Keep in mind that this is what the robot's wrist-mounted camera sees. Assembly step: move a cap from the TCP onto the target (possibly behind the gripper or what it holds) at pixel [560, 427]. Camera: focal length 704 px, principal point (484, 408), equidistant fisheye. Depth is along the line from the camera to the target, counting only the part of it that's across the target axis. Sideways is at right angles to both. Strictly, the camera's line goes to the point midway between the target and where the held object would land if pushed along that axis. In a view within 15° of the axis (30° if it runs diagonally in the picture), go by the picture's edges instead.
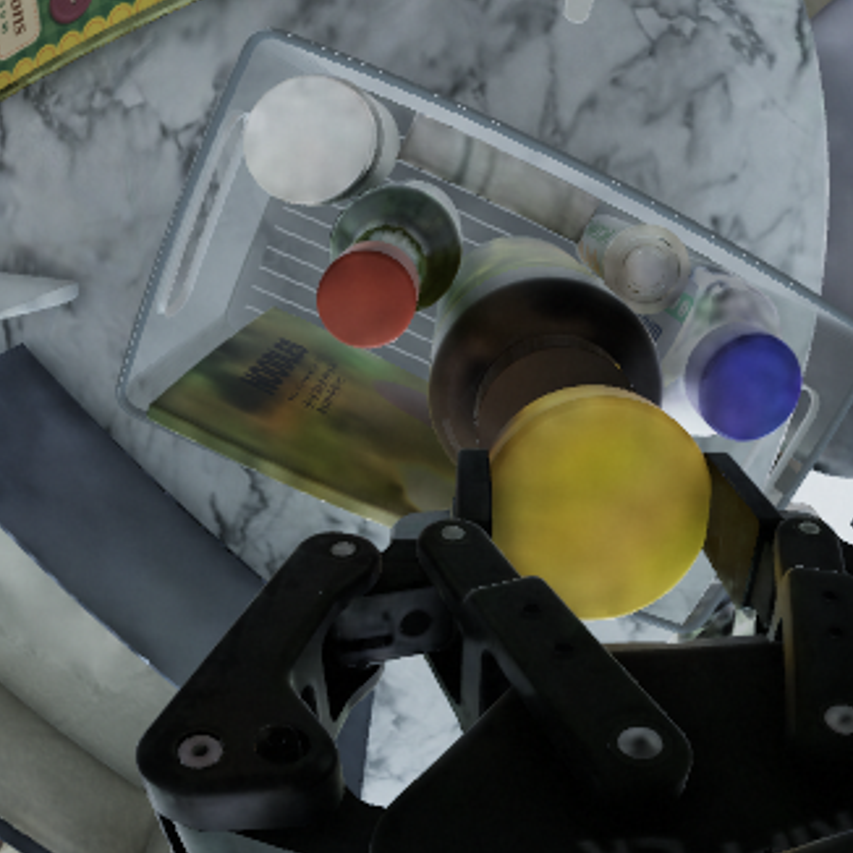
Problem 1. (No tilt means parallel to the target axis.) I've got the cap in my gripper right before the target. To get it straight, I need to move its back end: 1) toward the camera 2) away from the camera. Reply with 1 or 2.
2

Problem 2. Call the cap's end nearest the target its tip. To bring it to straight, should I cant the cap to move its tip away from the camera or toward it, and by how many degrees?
Tip toward the camera, 7°

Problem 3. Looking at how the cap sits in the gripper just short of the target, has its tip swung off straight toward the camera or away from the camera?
Its tip has swung 7° away from the camera.

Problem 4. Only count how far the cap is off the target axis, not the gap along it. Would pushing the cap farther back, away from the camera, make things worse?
Yes

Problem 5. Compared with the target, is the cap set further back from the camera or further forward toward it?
Further back

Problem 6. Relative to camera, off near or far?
Far
